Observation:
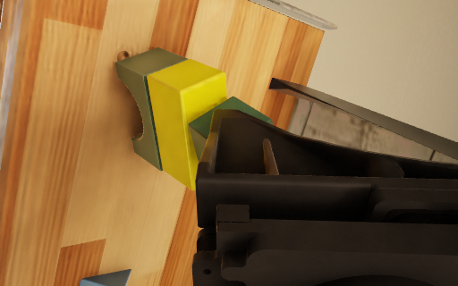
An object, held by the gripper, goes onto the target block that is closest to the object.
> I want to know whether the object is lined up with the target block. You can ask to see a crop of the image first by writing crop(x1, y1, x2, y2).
crop(100, 20, 310, 230)
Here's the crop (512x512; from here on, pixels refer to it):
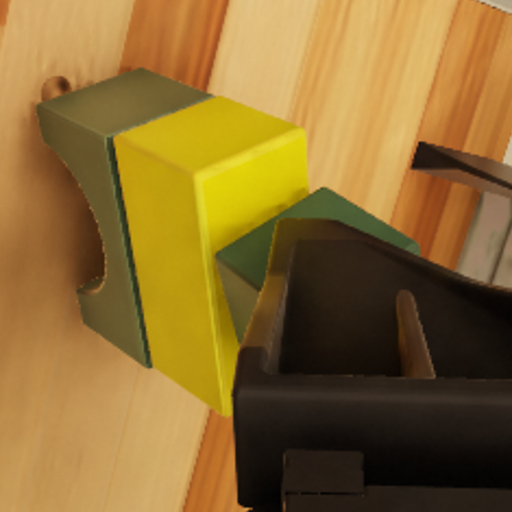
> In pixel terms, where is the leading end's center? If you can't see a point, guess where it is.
[280, 270]
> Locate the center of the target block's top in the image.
[265, 280]
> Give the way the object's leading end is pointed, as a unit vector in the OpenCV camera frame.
[-0.63, -0.46, 0.63]
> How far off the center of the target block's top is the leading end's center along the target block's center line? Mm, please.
2.0 mm
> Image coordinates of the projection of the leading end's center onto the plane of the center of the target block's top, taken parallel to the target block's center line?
[274, 267]
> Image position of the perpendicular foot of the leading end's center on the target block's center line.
[272, 283]
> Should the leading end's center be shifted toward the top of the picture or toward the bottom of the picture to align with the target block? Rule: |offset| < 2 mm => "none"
Down
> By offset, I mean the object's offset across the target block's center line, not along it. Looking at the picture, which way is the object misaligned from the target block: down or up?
Up
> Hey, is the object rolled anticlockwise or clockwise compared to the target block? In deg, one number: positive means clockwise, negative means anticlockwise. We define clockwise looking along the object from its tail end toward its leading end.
-10
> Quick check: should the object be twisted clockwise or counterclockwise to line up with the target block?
clockwise
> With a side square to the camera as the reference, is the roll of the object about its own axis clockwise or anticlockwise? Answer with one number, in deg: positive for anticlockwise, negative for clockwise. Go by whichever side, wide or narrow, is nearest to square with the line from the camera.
-30
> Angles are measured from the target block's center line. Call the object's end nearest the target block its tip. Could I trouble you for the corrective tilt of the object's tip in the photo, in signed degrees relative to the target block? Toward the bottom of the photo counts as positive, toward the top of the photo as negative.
+6°
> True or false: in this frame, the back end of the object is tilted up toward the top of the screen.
False
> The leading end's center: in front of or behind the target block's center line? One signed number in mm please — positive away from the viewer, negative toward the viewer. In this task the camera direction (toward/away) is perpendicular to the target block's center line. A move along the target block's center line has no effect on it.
+0.4
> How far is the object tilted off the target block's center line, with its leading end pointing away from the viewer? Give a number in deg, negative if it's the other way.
+1
